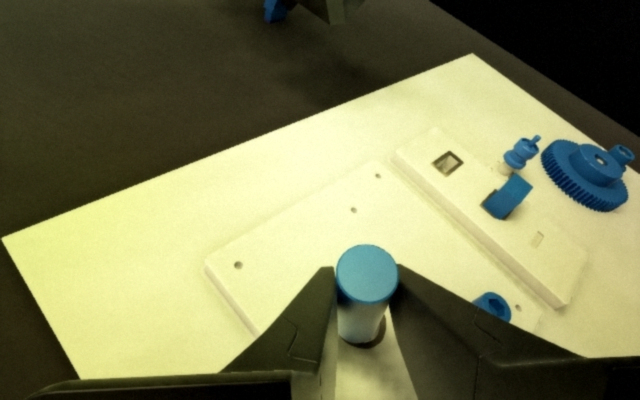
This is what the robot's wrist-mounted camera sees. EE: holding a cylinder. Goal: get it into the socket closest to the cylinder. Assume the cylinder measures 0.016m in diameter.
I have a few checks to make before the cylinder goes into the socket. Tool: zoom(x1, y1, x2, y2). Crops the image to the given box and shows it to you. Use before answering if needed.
zoom(260, 200, 460, 400)
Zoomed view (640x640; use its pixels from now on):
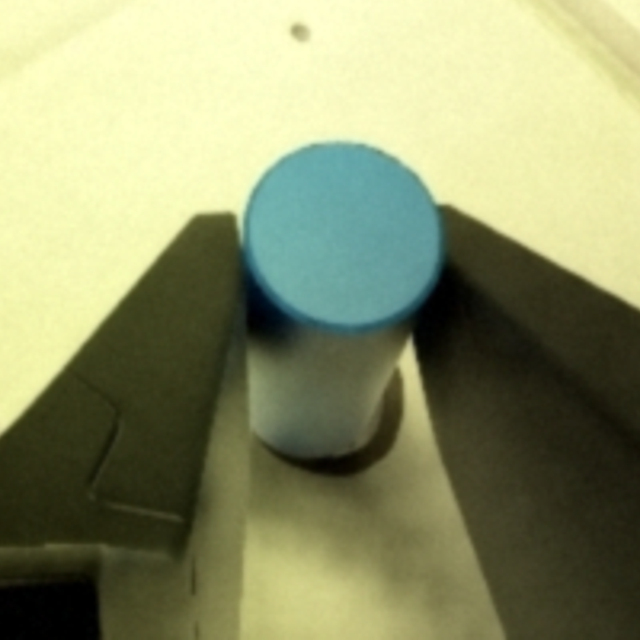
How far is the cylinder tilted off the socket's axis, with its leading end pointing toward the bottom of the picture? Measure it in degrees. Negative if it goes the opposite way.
-6
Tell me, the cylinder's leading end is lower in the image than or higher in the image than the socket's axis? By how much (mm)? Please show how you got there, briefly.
Leading end at (306, 385), socket at (320, 381)
Gap along the axis ≈ 3.6 mm
Pushed straight in, it lands at (295, 396)
Its miss has a component of 17.1 px toward the bottom of the picture
Scale that way ≈ 8.39 px/mm
Offset = 17.1 / 8.39 = 2.0 mm
Answer: lower, 2.0 mm
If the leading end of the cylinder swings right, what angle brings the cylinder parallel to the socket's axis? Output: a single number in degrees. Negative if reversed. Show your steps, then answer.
Leading end at (306, 385)
30 mm back along its center line: (325, 305)
If it were straight, that would be at (421, 279)
The difference has a component of 92.3 px left
At about 9.79 px/mm, that's 92.3 / 9.79 = 9.4 mm
Its back end leans asin(9.4 / 30) = 18° that way, so its leading end points right
Answer: -18
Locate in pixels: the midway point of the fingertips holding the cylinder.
(303, 261)
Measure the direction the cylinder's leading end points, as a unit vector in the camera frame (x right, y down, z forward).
[0.02, 0.54, 0.84]
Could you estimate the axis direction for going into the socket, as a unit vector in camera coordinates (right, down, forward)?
[-0.29, 0.59, 0.75]
